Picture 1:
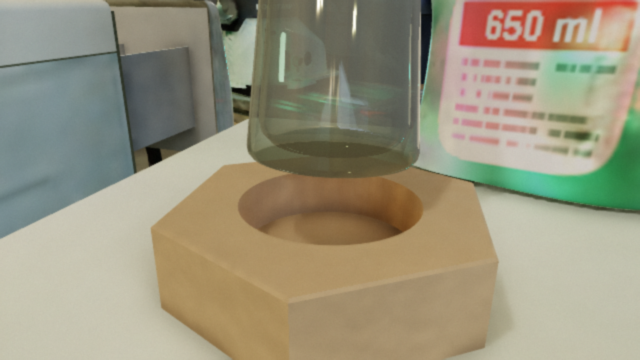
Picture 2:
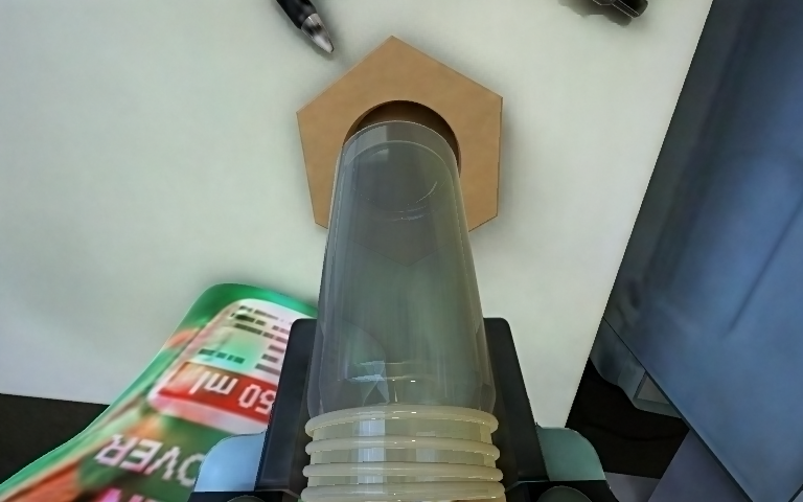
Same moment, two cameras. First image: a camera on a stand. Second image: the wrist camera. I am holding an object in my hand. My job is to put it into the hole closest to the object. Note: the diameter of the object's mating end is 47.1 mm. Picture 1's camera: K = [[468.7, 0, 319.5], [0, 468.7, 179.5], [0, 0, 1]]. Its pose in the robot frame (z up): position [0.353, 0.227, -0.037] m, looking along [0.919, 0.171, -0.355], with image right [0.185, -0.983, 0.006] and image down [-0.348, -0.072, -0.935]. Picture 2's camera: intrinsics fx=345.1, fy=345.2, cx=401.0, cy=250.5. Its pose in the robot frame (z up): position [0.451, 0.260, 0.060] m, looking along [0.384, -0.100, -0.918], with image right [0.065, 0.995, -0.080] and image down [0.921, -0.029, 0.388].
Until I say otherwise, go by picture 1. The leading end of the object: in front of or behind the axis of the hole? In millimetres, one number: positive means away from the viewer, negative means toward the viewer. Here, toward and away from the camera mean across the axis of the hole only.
-0.5
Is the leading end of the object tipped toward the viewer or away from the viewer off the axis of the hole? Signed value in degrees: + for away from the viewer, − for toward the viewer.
-32
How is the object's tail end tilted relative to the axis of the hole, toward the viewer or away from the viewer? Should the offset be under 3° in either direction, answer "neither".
away
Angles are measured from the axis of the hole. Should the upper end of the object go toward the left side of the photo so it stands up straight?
Yes
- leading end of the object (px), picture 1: (332, 162)
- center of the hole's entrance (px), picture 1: (330, 201)
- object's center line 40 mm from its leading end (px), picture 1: (338, 29)
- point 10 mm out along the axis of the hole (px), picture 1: (330, 168)
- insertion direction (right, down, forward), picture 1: [-0.01, 0.93, 0.36]
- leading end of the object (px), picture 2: (396, 169)
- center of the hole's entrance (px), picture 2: (400, 166)
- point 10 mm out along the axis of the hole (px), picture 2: (398, 170)
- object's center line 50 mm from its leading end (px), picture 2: (398, 277)
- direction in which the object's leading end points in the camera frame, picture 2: [-0.02, -0.82, 0.58]
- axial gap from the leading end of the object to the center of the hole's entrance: 11.7 mm
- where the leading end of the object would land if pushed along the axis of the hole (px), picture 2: (399, 165)
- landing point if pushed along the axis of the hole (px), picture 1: (331, 201)
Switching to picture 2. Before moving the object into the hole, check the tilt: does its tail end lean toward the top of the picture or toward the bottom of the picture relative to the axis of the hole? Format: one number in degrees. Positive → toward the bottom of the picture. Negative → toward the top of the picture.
32
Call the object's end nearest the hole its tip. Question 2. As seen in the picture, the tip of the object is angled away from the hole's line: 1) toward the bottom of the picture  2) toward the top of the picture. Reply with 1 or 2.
2
